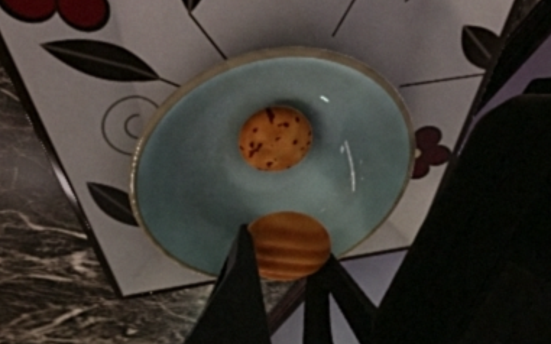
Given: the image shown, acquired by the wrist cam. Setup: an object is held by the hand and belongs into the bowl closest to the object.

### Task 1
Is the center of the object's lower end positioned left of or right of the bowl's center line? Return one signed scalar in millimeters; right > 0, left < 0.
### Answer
-5.1
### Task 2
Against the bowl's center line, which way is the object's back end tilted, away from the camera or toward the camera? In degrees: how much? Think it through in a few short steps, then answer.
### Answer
If it were straight, the object would be seen about 50° from end-on
It's seen about 47° from end-on
Its back end leans 50 - 47 = 3° toward the camera, so its leading end points away from the camera
=> 3 degrees toward
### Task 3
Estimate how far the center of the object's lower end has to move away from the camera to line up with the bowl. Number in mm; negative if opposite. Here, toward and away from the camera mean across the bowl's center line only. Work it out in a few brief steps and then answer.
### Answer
Leading end at x=285, y=242, bowl at x=281, y=194
Gap along the axis ≈ 12.0 mm
Pushed straight in, it lands at x=279, y=223
Its miss has a component of 26.7 px away from the camera
Scale that way ≈ 1.57 px/mm
Offset = 26.7 / 1.57 = 17.0 mm
=> -17.0
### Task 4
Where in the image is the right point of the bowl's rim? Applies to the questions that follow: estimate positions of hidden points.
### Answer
x=407, y=151
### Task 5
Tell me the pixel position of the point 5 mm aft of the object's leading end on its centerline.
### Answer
x=285, y=250
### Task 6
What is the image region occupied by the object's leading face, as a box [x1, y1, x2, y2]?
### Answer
[241, 209, 329, 270]
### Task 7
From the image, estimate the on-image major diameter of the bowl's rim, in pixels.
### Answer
278
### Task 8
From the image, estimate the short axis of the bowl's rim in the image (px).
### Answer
212
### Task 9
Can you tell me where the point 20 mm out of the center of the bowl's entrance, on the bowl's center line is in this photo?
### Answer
x=293, y=226
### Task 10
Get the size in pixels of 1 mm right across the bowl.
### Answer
2.3
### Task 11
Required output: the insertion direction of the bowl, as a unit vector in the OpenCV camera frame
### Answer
[-0.23, -0.62, 0.75]
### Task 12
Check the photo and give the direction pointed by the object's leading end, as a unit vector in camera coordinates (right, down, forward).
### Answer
[-0.03, -0.62, 0.78]
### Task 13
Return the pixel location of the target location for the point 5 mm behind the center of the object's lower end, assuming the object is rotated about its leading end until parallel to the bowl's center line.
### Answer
x=288, y=250
